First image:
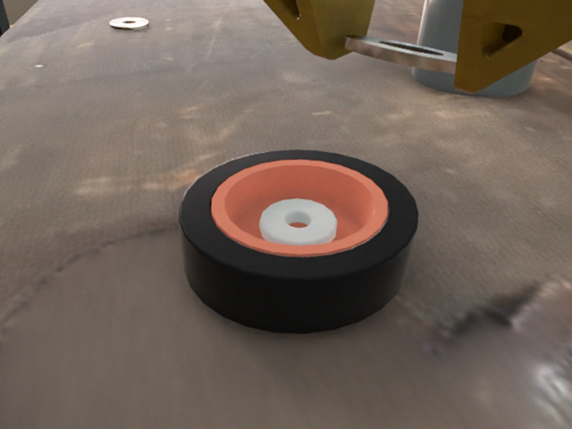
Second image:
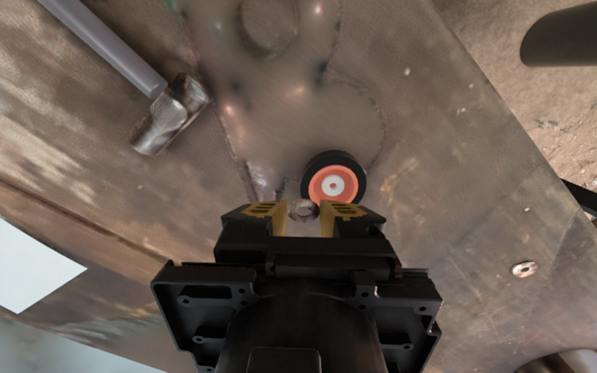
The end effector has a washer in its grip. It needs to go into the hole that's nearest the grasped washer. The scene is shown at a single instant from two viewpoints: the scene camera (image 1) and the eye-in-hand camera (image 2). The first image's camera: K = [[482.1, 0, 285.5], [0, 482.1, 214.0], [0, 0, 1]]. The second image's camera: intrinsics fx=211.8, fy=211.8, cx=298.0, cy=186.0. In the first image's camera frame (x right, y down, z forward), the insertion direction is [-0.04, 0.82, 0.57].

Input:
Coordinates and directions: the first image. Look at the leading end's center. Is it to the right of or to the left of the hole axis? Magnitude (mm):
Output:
Right, 21.8 mm
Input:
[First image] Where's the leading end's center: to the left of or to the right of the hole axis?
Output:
Right
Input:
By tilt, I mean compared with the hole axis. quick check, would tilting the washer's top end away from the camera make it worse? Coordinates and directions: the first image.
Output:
yes
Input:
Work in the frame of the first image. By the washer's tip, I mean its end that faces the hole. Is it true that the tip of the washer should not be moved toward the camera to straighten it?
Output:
Yes
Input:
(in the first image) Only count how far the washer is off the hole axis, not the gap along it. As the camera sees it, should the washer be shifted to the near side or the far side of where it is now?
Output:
the far side
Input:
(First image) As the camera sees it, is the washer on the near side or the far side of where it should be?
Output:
the near side
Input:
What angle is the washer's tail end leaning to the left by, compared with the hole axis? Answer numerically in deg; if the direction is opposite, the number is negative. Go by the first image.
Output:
-6
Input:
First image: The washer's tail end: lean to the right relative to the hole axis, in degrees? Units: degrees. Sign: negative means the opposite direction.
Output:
6
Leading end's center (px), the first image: [408, 59]
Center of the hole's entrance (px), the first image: [299, 199]
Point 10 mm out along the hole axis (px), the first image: [301, 170]
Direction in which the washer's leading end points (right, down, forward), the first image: [-0.17, 0.89, 0.42]
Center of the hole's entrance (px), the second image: [333, 189]
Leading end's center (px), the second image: [303, 210]
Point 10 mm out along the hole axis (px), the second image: [334, 194]
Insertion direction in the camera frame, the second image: [0.03, -0.47, 0.88]
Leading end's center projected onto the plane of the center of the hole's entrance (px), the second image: [304, 181]
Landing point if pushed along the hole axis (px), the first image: [373, 256]
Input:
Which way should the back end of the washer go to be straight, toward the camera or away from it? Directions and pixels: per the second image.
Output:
Toward the camera, by 12°.
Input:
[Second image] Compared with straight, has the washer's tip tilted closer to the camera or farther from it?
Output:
Closer to the camera.
